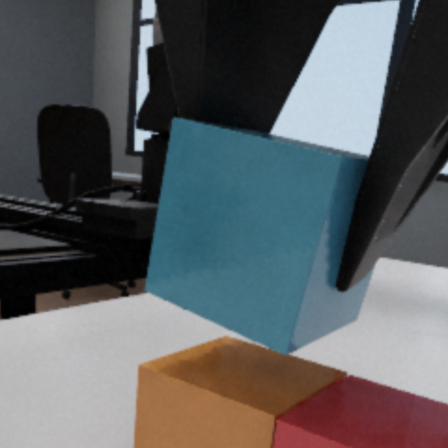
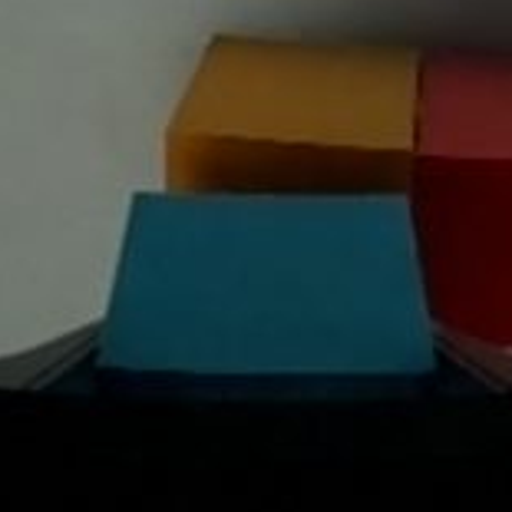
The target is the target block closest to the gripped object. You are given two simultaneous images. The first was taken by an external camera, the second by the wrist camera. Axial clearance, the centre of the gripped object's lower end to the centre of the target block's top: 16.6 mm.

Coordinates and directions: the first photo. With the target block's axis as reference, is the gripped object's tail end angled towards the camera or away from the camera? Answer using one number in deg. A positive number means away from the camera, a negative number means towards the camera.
-5
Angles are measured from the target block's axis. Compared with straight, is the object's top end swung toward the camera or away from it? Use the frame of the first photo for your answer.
The top end is swung toward the camera.
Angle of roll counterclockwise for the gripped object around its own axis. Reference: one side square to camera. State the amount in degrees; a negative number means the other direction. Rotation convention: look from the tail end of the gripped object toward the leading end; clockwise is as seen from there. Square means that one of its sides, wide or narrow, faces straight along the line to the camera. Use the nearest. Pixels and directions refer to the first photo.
-27
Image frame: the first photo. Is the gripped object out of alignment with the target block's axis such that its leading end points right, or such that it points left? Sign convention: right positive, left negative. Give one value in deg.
-7
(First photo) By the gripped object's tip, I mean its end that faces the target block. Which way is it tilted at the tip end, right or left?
left
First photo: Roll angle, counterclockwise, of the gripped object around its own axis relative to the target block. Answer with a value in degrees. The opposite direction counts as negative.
+1
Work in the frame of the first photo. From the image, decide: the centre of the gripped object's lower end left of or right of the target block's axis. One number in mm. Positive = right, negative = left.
+0.2
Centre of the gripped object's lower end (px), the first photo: (254, 306)
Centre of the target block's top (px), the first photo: (246, 368)
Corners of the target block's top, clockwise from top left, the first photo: (136, 363), (226, 335), (349, 372), (275, 416)
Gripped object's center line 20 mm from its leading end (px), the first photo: (274, 228)
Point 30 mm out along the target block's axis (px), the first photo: (260, 253)
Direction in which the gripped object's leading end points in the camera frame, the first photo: [-0.19, 0.90, 0.39]
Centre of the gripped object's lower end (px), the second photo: (267, 298)
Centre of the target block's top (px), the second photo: (282, 241)
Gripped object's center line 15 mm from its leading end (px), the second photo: (266, 360)
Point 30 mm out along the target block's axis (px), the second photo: (252, 352)
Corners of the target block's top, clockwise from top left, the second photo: (163, 126), (413, 149), (394, 341), (165, 317)
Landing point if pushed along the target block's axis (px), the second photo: (283, 240)
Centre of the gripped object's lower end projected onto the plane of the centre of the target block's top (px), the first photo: (246, 368)
